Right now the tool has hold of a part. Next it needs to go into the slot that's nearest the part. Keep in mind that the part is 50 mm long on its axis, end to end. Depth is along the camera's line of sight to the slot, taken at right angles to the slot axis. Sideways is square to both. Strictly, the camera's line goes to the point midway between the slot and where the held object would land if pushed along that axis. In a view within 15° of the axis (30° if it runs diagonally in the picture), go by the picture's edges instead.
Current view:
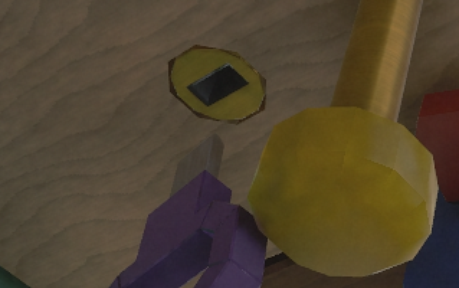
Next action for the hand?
Tilt the part's tail end 5.6° left and 12.5° away from the camera, pivoting on its leading end. Turn it 5.5° clockwise, as seen from its tail end. Shift the part 1.9 mm left and 6.9 mm away from the camera. Then push it straight in.
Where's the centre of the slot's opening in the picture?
(216, 85)
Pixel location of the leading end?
(203, 145)
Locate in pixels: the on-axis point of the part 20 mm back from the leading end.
(185, 222)
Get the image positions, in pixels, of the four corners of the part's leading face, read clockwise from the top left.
(181, 155), (214, 128), (224, 136), (192, 163)
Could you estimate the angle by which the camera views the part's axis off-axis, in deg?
37.6
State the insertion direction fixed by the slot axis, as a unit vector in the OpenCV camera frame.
[0.19, -0.70, 0.69]
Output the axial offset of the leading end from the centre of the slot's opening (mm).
21.2
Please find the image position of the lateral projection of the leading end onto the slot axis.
(183, 165)
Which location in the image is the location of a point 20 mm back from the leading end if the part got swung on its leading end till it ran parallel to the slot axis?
(166, 235)
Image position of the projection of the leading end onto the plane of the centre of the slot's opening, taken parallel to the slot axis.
(236, 65)
